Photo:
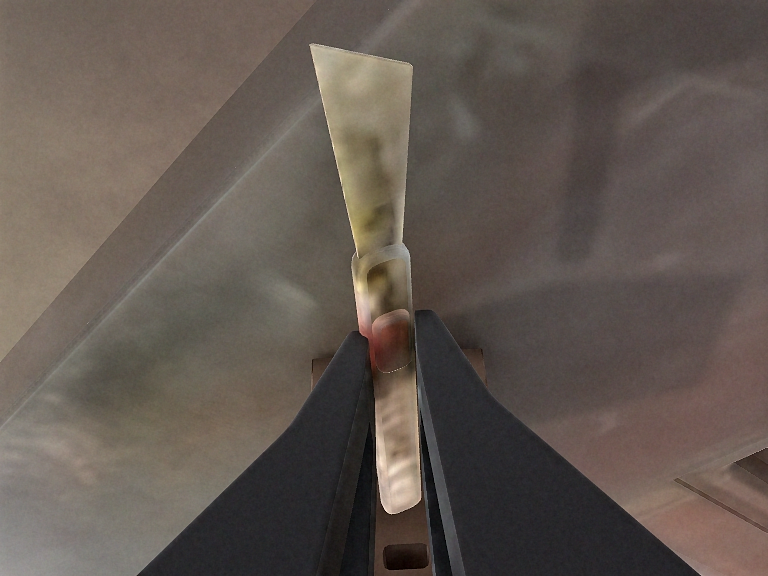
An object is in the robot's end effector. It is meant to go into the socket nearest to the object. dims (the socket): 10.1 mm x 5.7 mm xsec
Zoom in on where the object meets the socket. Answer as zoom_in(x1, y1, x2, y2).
zoom_in(320, 366, 530, 576)
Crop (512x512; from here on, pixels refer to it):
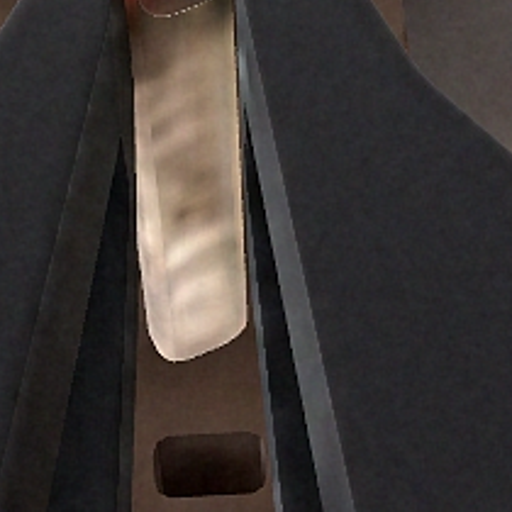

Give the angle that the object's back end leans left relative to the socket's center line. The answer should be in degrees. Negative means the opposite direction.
0

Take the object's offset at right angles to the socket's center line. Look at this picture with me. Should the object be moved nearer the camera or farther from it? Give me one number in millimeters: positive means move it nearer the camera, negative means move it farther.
+5.5 mm

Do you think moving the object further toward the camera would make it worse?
No

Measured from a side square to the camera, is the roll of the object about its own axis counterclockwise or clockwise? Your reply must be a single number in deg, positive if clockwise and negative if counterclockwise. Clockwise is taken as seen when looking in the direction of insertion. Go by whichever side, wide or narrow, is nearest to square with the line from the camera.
-19

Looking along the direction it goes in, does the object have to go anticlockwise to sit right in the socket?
No

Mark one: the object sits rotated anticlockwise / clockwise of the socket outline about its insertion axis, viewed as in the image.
anticlockwise

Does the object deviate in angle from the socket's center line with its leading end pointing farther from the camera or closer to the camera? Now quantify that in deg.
0°
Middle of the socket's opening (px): (209, 464)
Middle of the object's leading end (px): (199, 337)
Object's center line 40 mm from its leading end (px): (175, 67)
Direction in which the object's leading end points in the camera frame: [0.06, 0.67, 0.74]
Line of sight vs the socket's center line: 24°
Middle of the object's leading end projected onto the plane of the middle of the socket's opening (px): (205, 405)
